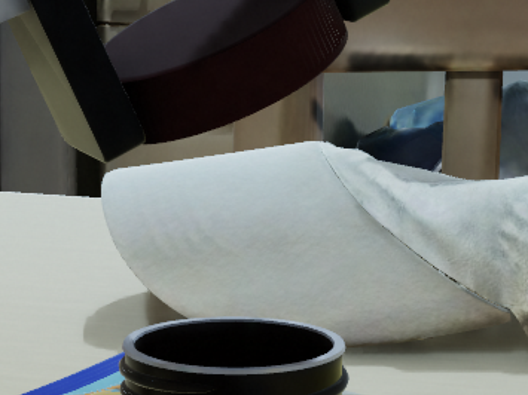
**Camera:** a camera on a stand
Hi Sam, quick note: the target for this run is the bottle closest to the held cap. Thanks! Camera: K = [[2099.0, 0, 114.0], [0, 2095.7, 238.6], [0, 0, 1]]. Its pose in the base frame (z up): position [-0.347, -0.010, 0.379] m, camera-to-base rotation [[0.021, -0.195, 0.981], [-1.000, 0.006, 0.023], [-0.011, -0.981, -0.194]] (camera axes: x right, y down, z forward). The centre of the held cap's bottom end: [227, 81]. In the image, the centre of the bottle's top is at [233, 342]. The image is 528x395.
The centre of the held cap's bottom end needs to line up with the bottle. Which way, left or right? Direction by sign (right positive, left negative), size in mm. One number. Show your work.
Leading end at [227, 81], bottle at [233, 342]
Gap along the axis ≈ 39.9 mm
Pushed straight on, it lands at [227, 323]
Its miss has a component of 6.0 px left
Scale that way ≈ 6.24 px/mm
Offset = 6.0 / 6.24 = 1.0 mm
=> 1.0
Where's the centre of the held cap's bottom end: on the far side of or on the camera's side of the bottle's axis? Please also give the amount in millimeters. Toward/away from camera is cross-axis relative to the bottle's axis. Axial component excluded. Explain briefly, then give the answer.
Leading end at [227, 81], bottle at [233, 342]
Gap along the axis ≈ 39.9 mm
Pushed straight on, it lands at [227, 323]
Its miss has a component of 18.2 px away from the camera
Scale that way ≈ 1.48 px/mm
Offset = 18.2 / 1.48 = 12.3 mm
=> 12.3 mm to the far side
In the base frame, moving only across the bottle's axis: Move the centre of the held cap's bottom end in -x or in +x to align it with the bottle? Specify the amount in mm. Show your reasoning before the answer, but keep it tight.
Move right ≈ 1.0 mm, along [-0.03, -1.00, 0.00]
Move away from the camera ≈ -12.3 mm, along [1.00, -0.03, 0.00]
x: 1.0 × -0.03 + -12.3 × 1.0 = -12.3 mm
=> 12.3 mm -x
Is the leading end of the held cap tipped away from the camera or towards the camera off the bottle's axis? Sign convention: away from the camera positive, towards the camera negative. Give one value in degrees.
12
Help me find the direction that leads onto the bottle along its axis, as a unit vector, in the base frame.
[0.00, 0.00, -1.00]
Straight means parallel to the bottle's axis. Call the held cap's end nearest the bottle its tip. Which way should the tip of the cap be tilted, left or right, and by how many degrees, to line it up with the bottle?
Left, 22 degrees
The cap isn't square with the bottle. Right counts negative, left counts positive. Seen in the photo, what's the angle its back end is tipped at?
22°
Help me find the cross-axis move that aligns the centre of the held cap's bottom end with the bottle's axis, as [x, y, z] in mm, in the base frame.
[-12.3, -0.6, 0.0]
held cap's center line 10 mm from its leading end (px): [203, 25]
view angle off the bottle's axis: 76 degrees
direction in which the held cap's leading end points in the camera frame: [0.40, 0.85, 0.34]
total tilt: 25 degrees
